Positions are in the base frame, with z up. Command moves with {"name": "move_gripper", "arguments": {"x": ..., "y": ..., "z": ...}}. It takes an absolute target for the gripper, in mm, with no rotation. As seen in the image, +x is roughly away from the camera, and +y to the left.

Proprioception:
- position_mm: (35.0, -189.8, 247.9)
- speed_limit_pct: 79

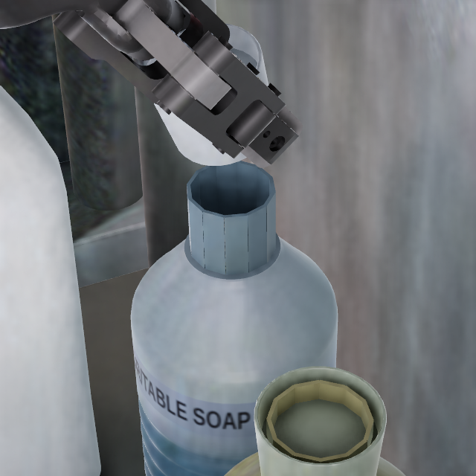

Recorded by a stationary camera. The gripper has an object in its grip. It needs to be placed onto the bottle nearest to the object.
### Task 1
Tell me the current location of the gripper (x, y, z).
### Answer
(35.0, -189.8, 247.9)
